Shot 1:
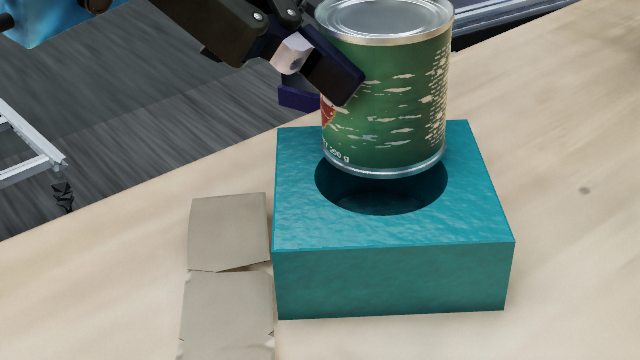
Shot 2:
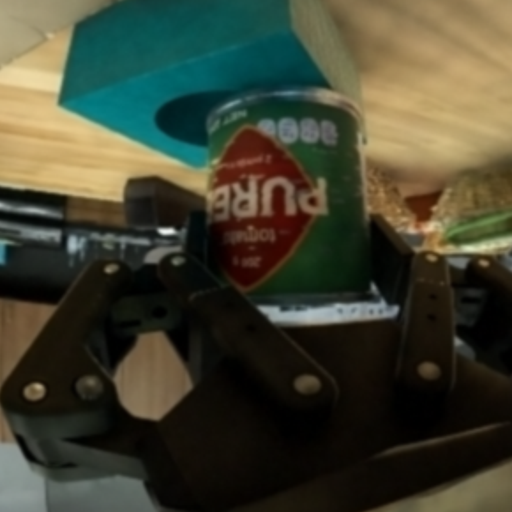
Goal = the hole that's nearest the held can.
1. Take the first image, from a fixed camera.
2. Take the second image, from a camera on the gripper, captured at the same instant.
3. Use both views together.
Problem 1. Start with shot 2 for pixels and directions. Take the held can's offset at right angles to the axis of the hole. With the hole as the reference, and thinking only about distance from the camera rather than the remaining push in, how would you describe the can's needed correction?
Further from the camera
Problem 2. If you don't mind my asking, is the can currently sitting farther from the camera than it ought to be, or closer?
closer
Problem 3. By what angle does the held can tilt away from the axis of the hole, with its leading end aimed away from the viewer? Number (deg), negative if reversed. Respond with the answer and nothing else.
1
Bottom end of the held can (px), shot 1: x=382, y=144
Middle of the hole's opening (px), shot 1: x=380, y=174
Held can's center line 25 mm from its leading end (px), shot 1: x=383, y=103
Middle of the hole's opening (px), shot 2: x=229, y=124
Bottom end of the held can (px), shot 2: x=284, y=122
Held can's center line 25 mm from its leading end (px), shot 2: x=286, y=178
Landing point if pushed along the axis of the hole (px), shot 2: x=284, y=118
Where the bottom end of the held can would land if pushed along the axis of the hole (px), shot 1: x=382, y=147
